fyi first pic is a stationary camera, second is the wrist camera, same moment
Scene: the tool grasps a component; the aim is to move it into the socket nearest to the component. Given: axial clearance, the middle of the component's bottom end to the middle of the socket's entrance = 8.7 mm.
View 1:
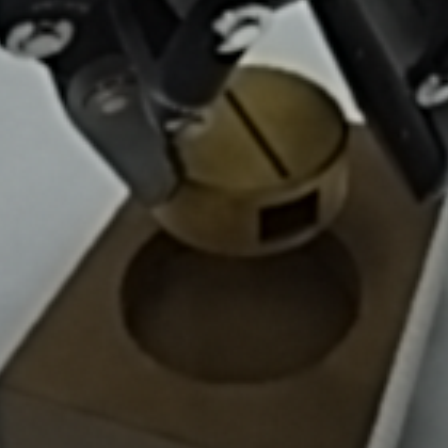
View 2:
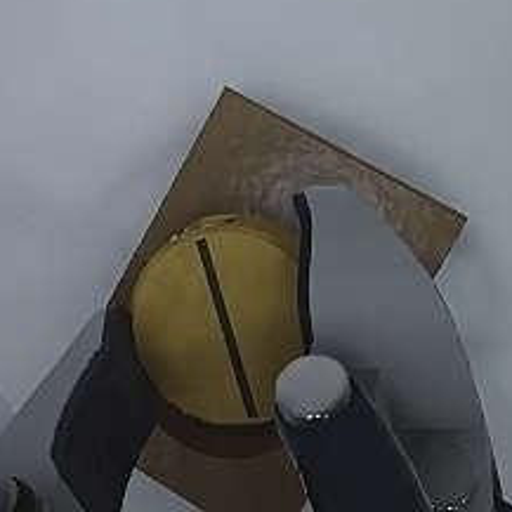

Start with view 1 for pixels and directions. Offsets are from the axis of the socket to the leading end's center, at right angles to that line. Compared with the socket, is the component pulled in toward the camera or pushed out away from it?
Pushed out
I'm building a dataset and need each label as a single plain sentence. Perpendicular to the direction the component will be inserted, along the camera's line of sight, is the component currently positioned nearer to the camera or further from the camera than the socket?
It is positioned further from the camera.
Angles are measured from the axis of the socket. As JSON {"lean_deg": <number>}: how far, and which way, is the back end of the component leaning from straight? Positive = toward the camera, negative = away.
{"lean_deg": 3}
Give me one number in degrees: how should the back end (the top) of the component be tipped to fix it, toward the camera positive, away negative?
-3°
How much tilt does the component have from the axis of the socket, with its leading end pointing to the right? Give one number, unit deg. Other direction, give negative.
1
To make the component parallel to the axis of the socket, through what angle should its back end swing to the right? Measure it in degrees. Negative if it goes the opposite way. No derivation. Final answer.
1
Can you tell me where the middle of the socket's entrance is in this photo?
x=241, y=285
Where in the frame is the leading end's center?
x=247, y=185
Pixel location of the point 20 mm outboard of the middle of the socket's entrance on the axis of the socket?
x=242, y=198
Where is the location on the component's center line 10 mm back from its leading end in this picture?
x=247, y=145
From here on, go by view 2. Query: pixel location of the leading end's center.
x=237, y=300
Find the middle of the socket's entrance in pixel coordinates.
x=227, y=362
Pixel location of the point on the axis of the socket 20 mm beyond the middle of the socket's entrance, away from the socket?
x=214, y=403
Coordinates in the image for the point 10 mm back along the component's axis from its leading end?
x=231, y=316
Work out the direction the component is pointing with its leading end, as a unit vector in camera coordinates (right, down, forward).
[0.12, -0.04, 0.99]
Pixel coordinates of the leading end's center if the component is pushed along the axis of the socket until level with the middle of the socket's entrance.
x=241, y=289
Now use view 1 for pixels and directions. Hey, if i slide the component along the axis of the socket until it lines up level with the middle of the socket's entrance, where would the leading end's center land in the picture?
x=247, y=220
